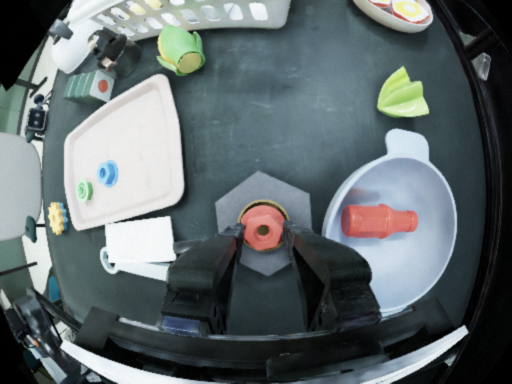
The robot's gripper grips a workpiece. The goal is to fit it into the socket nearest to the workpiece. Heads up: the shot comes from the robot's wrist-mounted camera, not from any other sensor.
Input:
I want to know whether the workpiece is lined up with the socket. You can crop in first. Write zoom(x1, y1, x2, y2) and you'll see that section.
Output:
zoom(230, 160, 330, 260)
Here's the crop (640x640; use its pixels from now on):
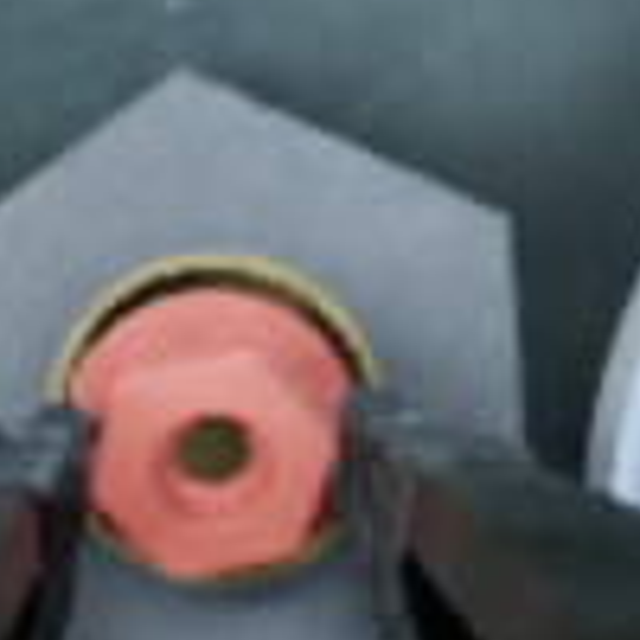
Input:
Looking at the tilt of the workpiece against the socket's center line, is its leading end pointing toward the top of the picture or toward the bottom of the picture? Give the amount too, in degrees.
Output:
Up, 7.7 degrees
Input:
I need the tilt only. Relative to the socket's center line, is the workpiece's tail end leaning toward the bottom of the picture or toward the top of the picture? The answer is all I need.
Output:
Down
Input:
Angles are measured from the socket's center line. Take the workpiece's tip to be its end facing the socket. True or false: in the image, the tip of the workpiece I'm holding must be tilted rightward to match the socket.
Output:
True
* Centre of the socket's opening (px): (214, 423)
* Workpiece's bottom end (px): (211, 431)
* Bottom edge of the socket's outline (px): (213, 572)
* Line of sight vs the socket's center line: 12.9 degrees
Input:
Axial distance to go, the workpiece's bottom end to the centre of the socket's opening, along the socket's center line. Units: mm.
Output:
Can't tell exactly when looking along the axis: roughly 0 to 16 mm. A look from the side would settle it.
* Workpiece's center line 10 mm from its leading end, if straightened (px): (200, 449)
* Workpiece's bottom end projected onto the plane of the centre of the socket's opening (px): (216, 422)
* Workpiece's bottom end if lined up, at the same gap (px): (209, 433)
